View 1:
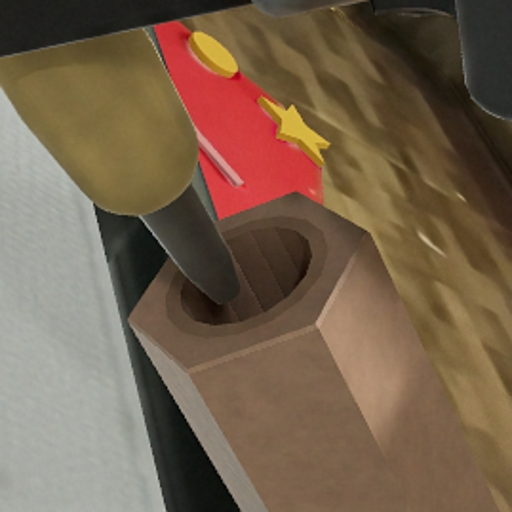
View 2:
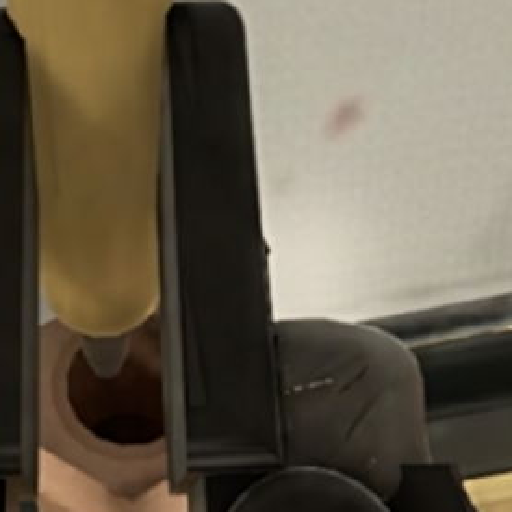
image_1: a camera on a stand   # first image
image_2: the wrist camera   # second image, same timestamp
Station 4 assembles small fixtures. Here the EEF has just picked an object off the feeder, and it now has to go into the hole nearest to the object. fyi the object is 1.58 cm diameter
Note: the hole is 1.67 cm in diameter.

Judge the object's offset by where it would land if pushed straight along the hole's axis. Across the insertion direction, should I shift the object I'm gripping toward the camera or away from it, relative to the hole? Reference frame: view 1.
I should shift it away from the camera.
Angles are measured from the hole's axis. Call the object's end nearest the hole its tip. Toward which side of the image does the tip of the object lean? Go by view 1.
Right
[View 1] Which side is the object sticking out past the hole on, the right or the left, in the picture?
left
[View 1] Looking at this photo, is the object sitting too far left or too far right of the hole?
It's sitting too far left.
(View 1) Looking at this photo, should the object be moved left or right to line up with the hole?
It should be moved right.
